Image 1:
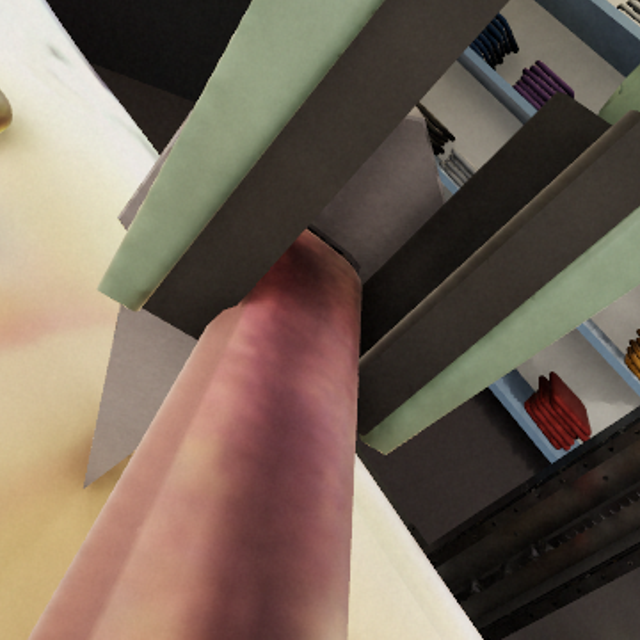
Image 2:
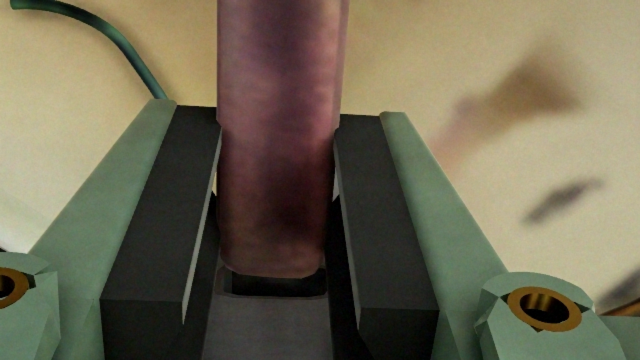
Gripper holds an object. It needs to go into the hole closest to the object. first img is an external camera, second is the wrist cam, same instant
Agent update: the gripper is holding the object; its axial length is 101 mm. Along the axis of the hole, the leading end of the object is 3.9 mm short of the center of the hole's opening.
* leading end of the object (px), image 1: (310, 252)
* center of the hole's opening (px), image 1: (302, 251)
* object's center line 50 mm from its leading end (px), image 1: (224, 579)
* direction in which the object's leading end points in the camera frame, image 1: [-0.06, -0.46, 0.88]
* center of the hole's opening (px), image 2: (276, 280)
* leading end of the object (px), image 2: (275, 270)
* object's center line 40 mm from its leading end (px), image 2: (283, 36)
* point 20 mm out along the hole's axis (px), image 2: (280, 177)
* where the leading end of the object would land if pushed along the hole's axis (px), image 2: (274, 288)
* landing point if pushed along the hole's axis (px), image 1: (312, 243)
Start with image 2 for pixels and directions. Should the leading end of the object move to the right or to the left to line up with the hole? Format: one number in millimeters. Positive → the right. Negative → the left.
0.3
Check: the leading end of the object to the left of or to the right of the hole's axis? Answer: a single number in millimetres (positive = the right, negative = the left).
-0.3
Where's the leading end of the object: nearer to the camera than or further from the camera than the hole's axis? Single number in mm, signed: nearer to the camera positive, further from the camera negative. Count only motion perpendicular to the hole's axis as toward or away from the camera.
2.6
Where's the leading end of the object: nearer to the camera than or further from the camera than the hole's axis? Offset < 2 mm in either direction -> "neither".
nearer
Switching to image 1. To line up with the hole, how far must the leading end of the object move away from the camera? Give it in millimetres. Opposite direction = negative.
2.2
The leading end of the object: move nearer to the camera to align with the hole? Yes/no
no
